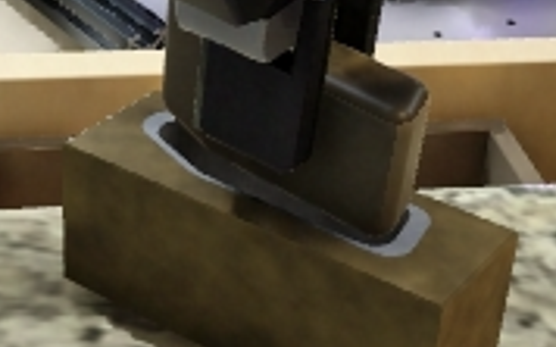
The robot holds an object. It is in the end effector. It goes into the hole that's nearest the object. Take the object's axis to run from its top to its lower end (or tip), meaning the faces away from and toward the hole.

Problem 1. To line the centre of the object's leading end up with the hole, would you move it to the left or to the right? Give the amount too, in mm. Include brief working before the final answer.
Lower end at [274, 165], hole at [272, 178]
Gap along the axis ≈ 3.0 mm
Pushed straight in, it lands at [272, 179]
Its miss has a component of 0.6 px to the right
Scale that way ≈ 5.36 px/mm
Offset = 0.6 / 5.36 = 0.1 mm
Final answer: Left, 0.1 mm
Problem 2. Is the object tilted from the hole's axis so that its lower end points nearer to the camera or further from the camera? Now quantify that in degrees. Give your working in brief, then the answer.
Lower end at [274, 165]
10 mm back along its center line: [279, 122]
If it were straight, that would be at [277, 118]
The difference has a component of 3.1 px nearer to the camera
At about 2.7 px/mm, that's 3.1 / 2.7 = 1.1 mm
Its top leans asin(1.1 / 10) = 6° that way, so its lower end points further from the camera
Final answer: Further, 6°
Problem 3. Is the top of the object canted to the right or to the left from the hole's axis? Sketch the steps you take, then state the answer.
Lower end at [274, 165]
10 mm back along its center line: [279, 122]
If it were straight, that would be at [277, 118]
The difference has a component of 2.6 px to the right
At about 5.52 px/mm, that's 2.6 / 5.52 = 0.5 mm
Its top leans asin(0.5 / 10) = 3° that way, so its lower end points to the left
Final answer: Right
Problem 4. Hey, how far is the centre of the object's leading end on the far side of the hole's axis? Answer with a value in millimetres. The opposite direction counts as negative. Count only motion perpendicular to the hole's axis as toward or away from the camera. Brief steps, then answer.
Lower end at [274, 165], hole at [272, 178]
Gap along the axis ≈ 3.0 mm
Pushed straight in, it lands at [272, 179]
Its miss has a component of 1.0 px nearer to the camera
Scale that way ≈ 2.81 px/mm
Offset = 1.0 / 2.81 = 0.4 mm
Final answer: -0.4
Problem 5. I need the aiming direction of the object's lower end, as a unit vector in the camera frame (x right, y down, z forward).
[-0.08, 0.77, 0.63]
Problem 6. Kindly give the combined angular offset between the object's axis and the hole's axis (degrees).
7°
